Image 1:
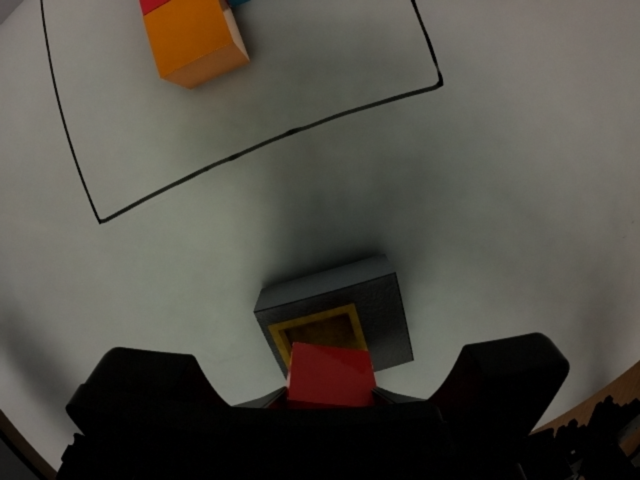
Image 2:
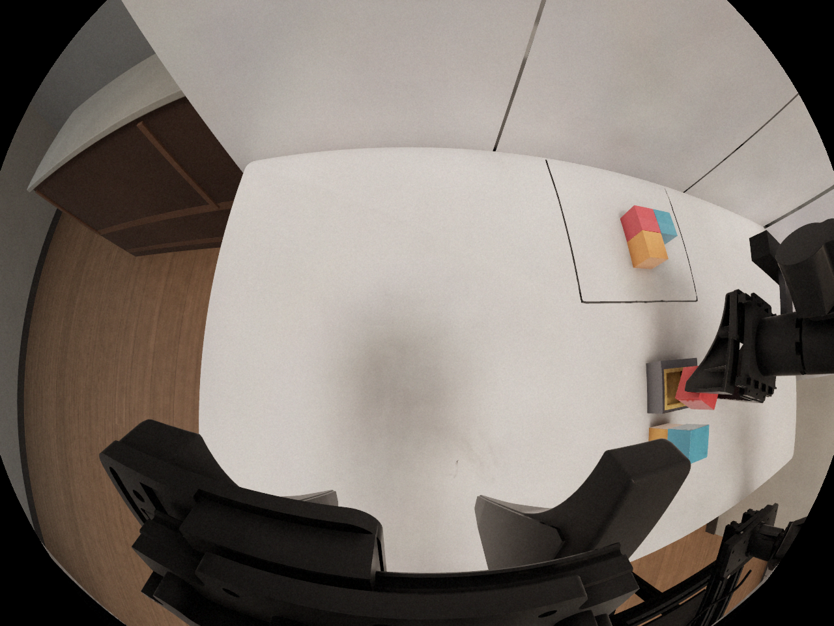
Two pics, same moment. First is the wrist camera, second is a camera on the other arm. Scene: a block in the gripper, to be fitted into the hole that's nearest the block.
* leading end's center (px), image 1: [324, 373]
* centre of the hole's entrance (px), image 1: [322, 349]
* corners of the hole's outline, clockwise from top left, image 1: [277, 330], [347, 312], [364, 365], [301, 381]
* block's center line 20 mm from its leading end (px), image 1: [325, 400]
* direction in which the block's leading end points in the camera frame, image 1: [-0.02, -0.33, 0.94]
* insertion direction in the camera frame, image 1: [-0.01, -0.30, 0.95]
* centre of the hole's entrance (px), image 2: [676, 387]
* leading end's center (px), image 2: [687, 388]
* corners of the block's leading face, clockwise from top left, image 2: [683, 367], [699, 379], [691, 409], [674, 398]
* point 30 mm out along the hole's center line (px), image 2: [693, 386]
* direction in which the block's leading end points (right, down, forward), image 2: [0.00, 0.21, 0.98]
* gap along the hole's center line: 2.00 cm
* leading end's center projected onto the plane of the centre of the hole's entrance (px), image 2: [676, 389]
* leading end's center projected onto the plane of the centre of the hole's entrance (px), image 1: [323, 352]
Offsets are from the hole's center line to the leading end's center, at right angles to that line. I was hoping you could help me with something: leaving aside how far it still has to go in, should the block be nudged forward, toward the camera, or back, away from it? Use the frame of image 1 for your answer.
forward
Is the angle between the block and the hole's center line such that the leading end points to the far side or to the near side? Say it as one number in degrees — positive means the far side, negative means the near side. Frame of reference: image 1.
-2
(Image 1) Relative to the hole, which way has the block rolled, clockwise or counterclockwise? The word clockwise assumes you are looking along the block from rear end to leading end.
clockwise
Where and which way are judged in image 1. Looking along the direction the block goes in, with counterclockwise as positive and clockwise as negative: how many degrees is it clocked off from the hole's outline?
-27°
